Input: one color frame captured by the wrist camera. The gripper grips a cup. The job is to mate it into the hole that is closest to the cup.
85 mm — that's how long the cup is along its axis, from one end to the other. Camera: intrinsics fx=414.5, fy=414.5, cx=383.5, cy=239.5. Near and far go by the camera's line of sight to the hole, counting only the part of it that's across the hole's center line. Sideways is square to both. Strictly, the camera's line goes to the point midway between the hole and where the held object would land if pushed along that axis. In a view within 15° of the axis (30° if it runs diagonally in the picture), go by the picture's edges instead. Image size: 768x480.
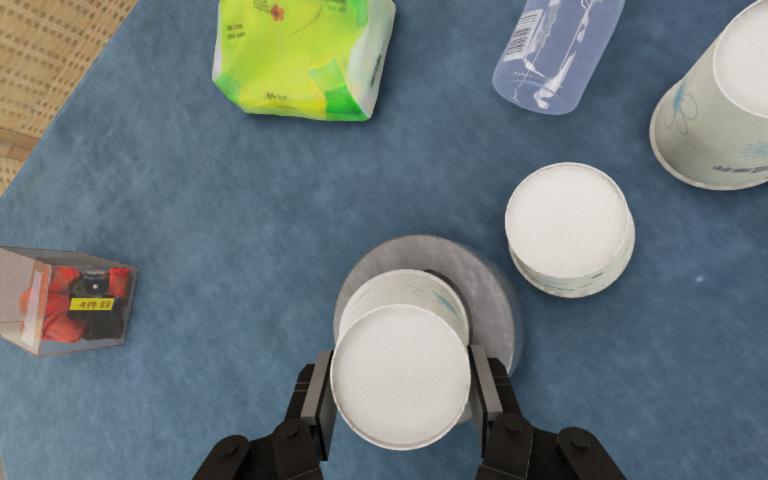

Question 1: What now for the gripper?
Tilt the cup's rear end 9 degrees up in the image and 20 degrees away from the camera, pivoting on its leading end. Shift the cup 1 mm up in the image and 1 mm away from the camera. Then slide it straight in.
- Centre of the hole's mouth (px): x=414, y=330
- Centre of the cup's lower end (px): x=405, y=335
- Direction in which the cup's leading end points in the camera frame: [0.06, 0.05, 1.00]
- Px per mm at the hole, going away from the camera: 1.5
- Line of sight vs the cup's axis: 10 degrees
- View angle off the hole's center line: 22 degrees
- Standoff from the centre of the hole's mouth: 18 mm
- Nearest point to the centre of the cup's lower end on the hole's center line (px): x=403, y=333
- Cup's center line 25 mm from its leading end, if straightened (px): x=387, y=341
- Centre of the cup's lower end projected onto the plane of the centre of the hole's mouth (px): x=416, y=332
